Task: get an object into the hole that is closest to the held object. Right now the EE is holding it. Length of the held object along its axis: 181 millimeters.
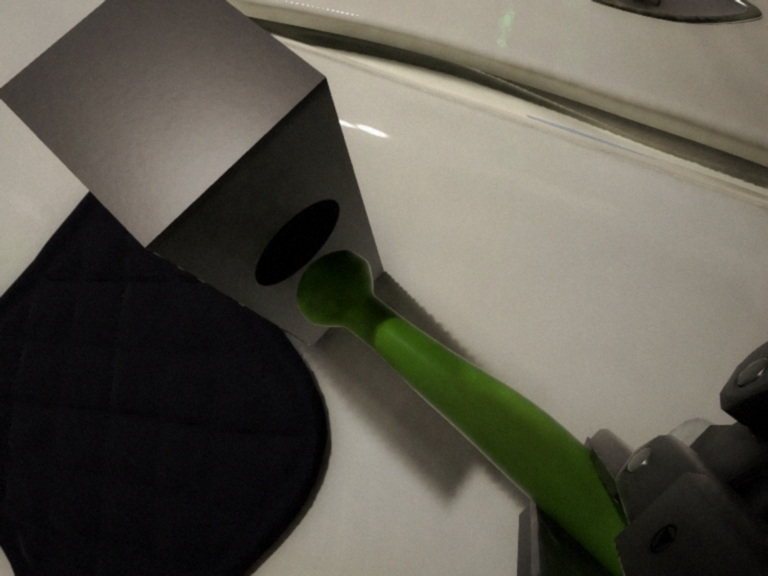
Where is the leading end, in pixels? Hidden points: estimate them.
(310, 266)
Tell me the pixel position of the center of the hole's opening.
(299, 243)
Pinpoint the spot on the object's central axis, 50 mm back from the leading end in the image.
(461, 405)
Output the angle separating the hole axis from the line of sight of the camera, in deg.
65 degrees
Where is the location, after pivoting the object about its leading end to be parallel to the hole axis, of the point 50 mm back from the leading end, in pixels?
(462, 405)
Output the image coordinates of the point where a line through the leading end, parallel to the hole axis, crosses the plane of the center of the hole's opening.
(305, 261)
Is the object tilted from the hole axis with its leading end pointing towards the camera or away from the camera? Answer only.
Towards
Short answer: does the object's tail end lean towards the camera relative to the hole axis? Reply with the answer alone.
No
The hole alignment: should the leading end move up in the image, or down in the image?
Up
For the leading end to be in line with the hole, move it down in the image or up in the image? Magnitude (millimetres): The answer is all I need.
Up, 2.3 mm
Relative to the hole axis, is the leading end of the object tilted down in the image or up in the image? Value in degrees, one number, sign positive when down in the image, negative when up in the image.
0
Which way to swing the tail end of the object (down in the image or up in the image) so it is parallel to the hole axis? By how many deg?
0 degrees
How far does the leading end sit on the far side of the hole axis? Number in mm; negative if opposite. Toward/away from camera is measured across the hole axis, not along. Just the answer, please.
9.4
